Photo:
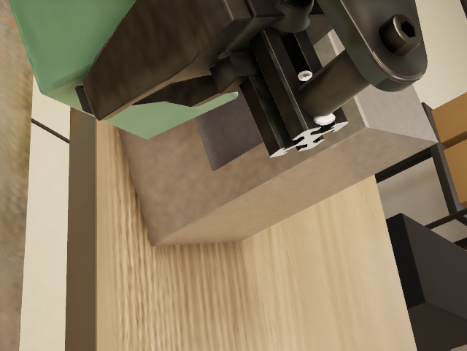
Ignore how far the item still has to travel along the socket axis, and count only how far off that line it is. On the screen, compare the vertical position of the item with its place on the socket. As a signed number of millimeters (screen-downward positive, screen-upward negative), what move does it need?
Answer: +4.3 mm
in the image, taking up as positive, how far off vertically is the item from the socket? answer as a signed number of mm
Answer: +4.3 mm
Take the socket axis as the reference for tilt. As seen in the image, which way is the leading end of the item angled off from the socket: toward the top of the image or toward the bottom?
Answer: bottom
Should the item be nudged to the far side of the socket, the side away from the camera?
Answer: No
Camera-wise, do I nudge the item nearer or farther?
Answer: nearer
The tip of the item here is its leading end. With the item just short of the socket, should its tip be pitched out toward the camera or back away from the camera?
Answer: Out toward the camera
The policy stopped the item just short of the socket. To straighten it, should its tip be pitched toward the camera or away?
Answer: Its tip should be pitched toward the camera.
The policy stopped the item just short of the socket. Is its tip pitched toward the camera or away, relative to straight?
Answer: Its tip is pitched away from the camera.
